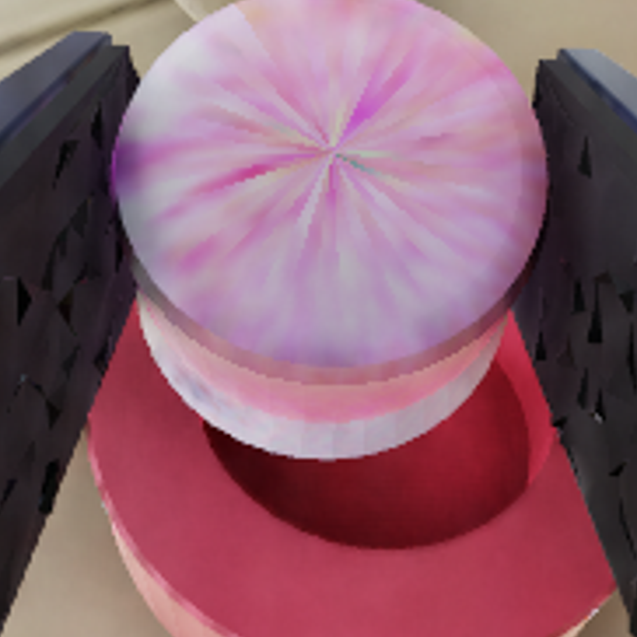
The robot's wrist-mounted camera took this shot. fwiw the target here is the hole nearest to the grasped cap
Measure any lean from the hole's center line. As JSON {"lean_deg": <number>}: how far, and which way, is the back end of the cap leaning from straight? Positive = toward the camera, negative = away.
{"lean_deg": 14}
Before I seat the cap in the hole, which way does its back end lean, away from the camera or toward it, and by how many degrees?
Toward the camera, by 14 degrees.
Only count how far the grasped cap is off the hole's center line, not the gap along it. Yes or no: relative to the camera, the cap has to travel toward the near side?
Yes
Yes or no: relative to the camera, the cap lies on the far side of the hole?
Yes
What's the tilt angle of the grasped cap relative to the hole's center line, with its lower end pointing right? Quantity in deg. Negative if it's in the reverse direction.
-1
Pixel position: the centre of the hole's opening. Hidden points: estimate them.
(376, 368)
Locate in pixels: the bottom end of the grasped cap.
(323, 269)
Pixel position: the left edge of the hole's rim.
(197, 346)
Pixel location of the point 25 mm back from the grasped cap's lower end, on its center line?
(333, 153)
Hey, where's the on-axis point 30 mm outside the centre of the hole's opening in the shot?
(404, 199)
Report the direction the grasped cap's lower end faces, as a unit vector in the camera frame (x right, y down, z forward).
[-0.01, 0.42, 0.91]
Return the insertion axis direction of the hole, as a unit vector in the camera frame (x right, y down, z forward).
[-0.02, 0.63, 0.78]
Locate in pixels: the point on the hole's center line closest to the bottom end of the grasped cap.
(388, 292)
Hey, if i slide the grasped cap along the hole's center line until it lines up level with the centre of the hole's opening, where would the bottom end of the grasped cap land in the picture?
(317, 347)
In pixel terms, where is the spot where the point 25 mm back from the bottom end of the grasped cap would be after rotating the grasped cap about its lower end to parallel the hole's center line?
(335, 92)
